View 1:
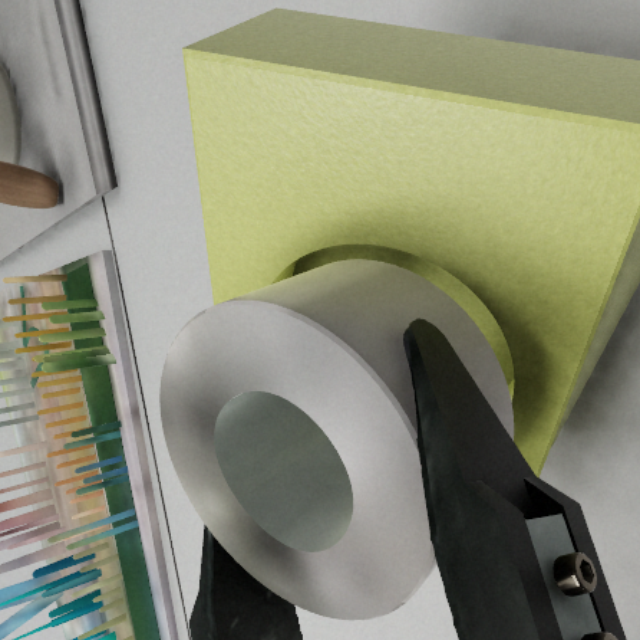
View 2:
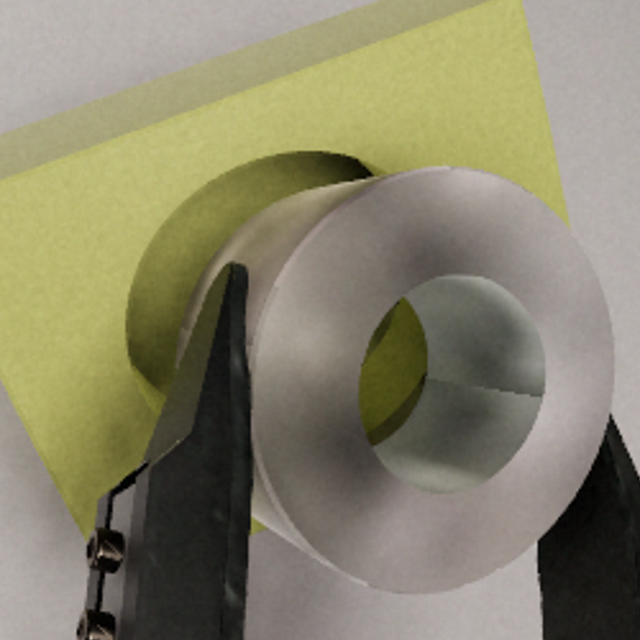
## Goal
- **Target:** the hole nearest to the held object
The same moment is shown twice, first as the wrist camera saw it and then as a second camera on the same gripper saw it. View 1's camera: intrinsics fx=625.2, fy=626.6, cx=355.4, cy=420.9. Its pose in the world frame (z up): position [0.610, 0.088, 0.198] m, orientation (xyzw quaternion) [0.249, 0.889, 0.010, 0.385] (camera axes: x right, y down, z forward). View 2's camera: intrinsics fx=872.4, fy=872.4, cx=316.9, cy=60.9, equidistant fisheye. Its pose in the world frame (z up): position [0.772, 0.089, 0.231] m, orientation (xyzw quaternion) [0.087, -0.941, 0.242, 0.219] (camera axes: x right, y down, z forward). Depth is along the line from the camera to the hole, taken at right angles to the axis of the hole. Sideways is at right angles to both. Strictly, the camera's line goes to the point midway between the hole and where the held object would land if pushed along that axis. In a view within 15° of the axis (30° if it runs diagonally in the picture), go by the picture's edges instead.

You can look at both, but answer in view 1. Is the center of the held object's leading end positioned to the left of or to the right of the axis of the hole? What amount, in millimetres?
3.3 mm right
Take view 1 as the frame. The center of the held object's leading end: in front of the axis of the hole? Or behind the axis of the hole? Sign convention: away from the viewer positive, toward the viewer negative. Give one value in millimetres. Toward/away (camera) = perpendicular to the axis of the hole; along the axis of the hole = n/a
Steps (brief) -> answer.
View 1: leading end at (375, 405), hole at (378, 369)
View 2: leading end at (350, 364), hole at (297, 318)
Let g be the gap along the axis, d the offset away from view 1's camera, and s the offset to the right in view 1
s ≈ 3.3 mm
In view 1 it looks 7.0 mm out along the axis: 0.66 g + 0.75 d - 0.01 s = 7.0
In view 2 it looks 12.1 mm out along the axis: 0.5 g - 0.53 d + 0.69 s = 12.1
Solving: g = 15.3 mm, d = -4.1 mm
Answer: -4.1
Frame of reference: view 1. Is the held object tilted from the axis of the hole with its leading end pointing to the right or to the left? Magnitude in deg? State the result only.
18° right
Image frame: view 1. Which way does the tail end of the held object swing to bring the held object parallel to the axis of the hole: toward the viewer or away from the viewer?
away
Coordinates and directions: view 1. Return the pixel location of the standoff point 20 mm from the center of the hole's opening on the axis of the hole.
(348, 423)
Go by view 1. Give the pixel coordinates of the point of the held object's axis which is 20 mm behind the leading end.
(320, 444)
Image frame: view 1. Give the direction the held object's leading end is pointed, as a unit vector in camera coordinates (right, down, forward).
[0.56, -0.40, 0.73]
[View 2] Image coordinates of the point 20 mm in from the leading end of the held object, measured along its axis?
(411, 376)
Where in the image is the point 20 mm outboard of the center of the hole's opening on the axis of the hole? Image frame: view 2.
(337, 361)
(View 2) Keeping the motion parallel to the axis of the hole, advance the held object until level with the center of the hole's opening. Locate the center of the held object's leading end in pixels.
(318, 331)
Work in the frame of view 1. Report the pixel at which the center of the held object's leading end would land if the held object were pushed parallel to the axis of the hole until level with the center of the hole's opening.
(396, 364)
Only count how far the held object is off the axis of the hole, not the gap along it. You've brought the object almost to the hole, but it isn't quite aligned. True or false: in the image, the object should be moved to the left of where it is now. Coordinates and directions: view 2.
True
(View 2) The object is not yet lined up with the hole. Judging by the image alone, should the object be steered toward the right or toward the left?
Toward the left
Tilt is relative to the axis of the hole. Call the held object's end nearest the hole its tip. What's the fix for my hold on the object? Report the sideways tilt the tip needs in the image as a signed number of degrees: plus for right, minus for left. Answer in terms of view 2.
16°
